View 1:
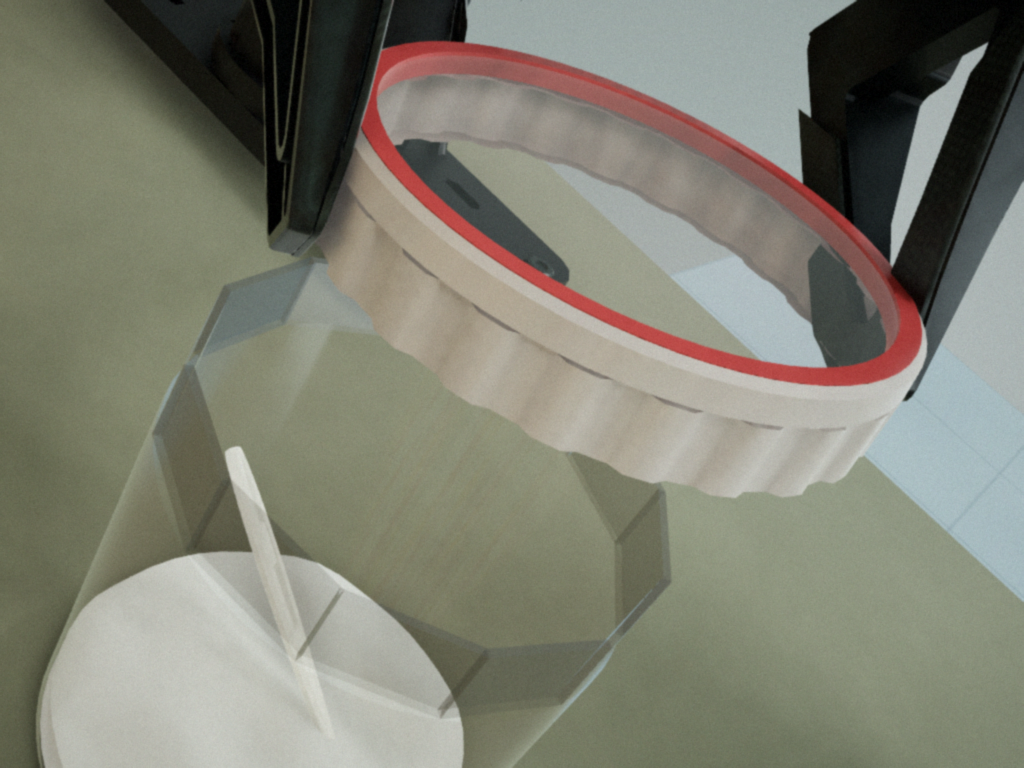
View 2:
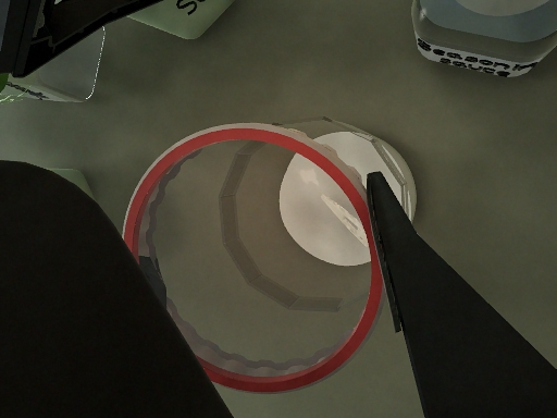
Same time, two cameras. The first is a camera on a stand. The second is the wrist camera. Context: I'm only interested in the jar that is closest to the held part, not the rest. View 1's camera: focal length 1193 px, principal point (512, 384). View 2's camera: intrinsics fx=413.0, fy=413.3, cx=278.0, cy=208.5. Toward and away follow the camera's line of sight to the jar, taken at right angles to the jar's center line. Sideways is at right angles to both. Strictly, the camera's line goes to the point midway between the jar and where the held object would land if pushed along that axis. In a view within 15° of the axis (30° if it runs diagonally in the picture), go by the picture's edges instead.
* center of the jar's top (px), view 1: (448, 434)
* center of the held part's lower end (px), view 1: (597, 286)
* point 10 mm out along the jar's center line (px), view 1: (479, 387)
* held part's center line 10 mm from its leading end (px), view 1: (627, 228)
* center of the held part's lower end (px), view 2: (258, 252)
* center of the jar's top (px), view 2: (305, 217)
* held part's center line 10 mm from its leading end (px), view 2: (249, 261)
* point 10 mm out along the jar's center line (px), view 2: (297, 220)
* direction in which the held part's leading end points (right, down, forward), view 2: [0.25, -0.16, 0.96]
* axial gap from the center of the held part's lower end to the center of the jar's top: 28.8 mm
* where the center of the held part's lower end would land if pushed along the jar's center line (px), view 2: (286, 237)
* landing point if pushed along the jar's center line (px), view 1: (502, 424)
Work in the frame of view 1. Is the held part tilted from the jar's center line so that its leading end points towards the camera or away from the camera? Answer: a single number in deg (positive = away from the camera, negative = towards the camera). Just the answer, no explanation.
-1
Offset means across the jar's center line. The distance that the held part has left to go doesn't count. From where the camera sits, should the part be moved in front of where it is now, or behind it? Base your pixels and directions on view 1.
in front
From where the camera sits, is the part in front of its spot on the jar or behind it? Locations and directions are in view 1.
behind
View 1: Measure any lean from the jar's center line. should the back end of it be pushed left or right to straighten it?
right
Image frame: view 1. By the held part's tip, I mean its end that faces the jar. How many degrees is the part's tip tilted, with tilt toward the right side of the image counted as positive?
7°
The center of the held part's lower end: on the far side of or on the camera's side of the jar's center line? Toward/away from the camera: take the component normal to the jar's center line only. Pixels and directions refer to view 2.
far side
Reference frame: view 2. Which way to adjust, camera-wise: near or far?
Near.
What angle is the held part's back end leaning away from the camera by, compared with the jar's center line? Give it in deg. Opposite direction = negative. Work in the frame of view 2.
-5
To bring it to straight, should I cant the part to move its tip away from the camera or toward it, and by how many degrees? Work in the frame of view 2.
Tip toward the camera, 5°
